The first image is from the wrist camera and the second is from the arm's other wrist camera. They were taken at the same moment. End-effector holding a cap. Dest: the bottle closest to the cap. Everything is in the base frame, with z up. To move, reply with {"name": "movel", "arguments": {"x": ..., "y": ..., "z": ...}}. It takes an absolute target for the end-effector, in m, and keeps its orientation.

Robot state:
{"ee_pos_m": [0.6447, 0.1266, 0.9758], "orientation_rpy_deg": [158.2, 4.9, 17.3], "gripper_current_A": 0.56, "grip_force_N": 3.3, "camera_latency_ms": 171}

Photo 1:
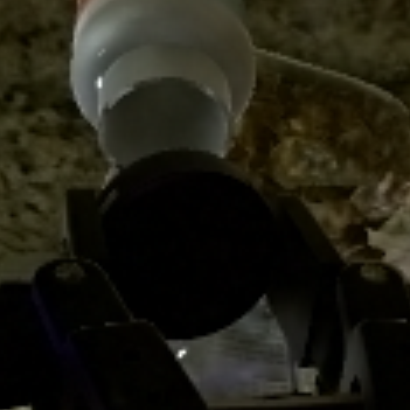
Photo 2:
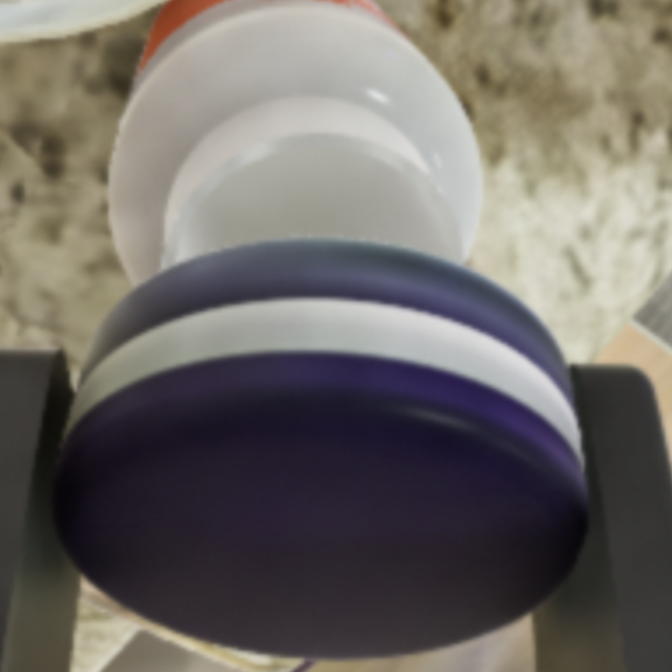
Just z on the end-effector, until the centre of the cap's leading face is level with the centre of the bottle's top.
{"name": "movel", "arguments": {"x": 0.6447, "y": 0.1266, "z": 0.9455}}
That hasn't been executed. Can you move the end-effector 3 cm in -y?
{"name": "movel", "arguments": {"x": 0.6447, "y": 0.0966, "z": 0.9758}}
